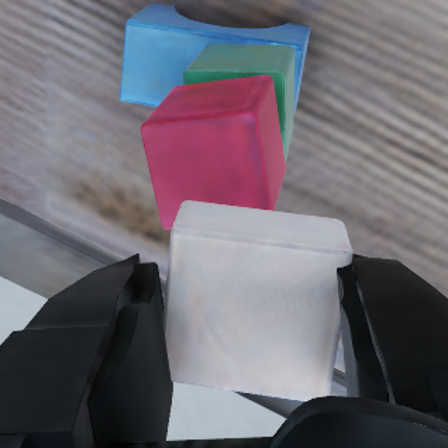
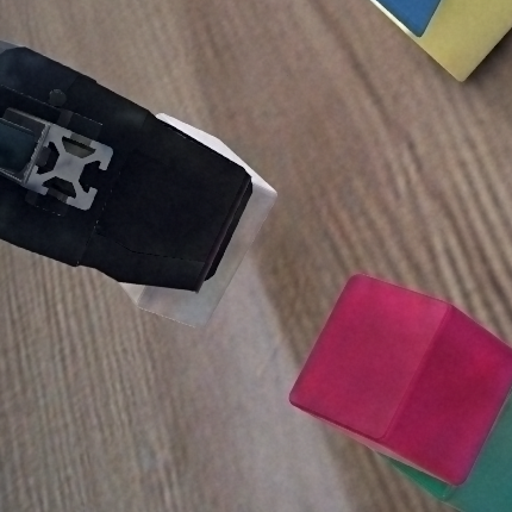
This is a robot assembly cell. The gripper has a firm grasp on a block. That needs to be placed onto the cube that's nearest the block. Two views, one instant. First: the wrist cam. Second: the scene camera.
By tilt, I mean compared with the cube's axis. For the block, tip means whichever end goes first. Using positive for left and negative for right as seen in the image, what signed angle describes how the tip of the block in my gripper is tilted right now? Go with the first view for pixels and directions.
4°
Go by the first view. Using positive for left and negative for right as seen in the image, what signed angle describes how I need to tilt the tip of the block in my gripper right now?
-4°
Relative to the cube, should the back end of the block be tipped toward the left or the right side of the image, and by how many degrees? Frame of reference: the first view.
Toward the left side, 4 degrees
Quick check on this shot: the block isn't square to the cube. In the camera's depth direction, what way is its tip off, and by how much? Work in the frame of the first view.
Away from the camera, 11°
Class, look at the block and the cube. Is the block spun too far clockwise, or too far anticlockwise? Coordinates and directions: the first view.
clockwise
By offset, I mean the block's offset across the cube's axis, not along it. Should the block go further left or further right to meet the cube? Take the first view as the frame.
left
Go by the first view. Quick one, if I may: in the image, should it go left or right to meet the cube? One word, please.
left
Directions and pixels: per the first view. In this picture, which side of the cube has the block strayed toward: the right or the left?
It has strayed toward the right.
